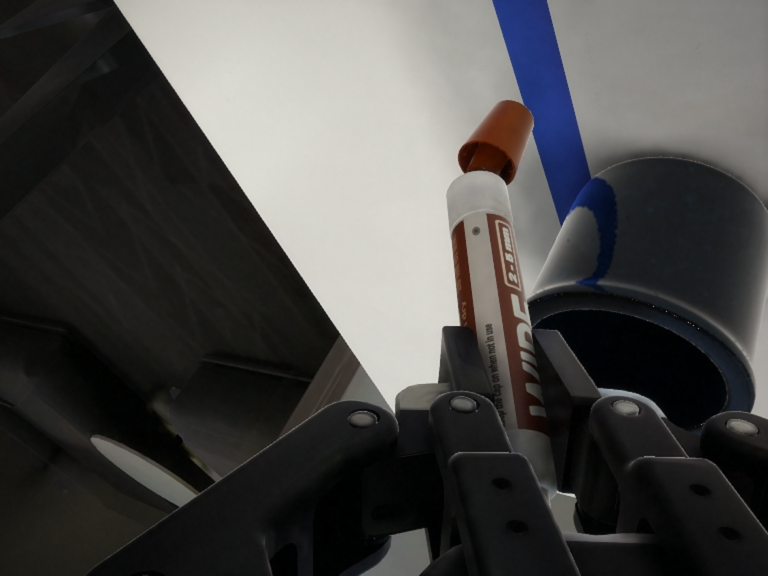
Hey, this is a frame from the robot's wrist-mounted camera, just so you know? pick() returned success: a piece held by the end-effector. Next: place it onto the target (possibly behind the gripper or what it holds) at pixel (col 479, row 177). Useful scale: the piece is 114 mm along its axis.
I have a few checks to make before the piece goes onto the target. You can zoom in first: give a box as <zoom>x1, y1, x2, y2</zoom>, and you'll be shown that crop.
<zoom>370, 110, 520, 260</zoom>
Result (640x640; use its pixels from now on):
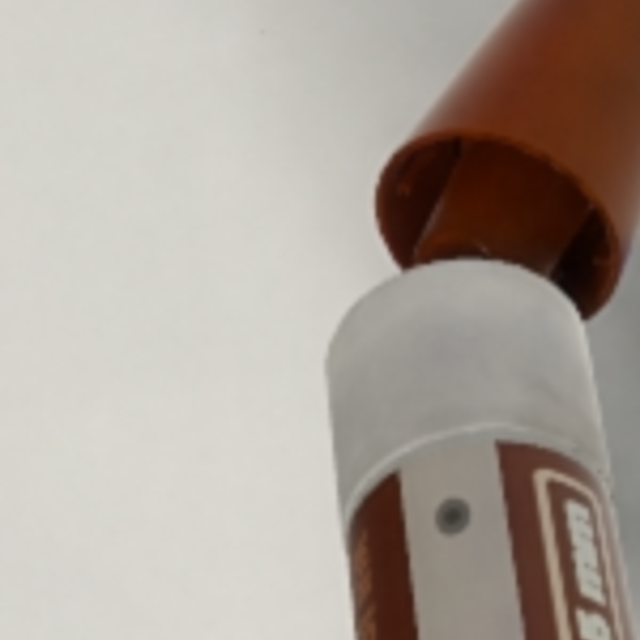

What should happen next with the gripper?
Swing the piece's tail end 25 degrees left and 12 degrees away from the camera, pivoting on its leading end. Move the piece 2 mm left and 1 mm away from the camera. Then slide it straight on.
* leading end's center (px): [455, 355]
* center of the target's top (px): [465, 287]
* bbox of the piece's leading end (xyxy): [325, 256, 585, 448]
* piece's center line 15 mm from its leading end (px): [476, 512]
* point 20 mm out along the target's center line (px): [354, 483]
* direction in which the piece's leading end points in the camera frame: [-0.01, -0.77, 0.63]
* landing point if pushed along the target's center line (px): [491, 290]
